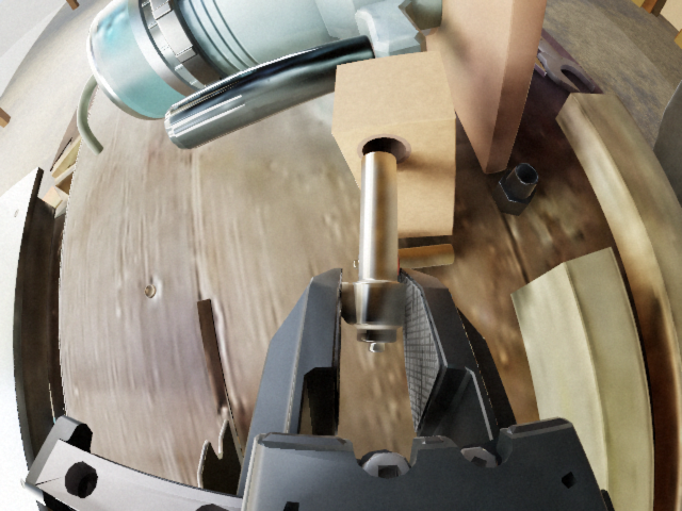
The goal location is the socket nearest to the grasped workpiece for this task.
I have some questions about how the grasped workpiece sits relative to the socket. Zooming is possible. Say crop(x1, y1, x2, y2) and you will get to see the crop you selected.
crop(280, 130, 460, 310)
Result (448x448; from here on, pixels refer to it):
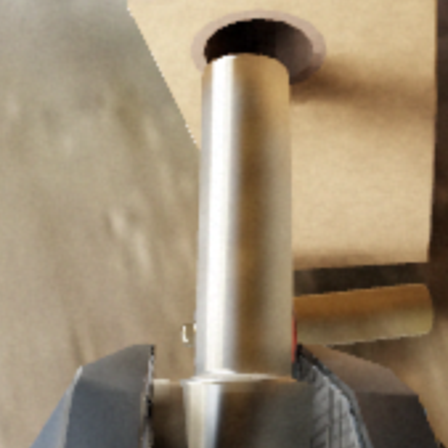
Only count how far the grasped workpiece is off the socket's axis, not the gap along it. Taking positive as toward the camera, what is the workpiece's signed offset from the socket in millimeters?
-2.4 mm
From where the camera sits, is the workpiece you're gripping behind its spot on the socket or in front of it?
Behind
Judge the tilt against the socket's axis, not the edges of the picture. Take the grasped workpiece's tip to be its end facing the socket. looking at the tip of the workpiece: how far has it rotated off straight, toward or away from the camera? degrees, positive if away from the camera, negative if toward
-6°
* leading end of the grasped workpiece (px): [245, 73]
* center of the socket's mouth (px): [258, 52]
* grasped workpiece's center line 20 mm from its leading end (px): [245, 209]
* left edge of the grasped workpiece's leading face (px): [201, 73]
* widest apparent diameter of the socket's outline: 109 px
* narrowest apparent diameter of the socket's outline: 65 px
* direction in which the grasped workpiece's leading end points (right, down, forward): [0.04, -0.98, 0.21]
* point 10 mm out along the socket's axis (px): [260, 113]
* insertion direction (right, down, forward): [0.04, -0.95, 0.32]
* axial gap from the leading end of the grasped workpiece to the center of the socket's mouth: 1.8 mm
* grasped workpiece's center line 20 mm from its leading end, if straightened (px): [247, 202]
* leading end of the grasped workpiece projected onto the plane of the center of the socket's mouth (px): [245, 63]
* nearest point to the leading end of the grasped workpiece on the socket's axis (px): [258, 63]
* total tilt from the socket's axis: 6°
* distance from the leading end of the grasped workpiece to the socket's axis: 3.0 mm
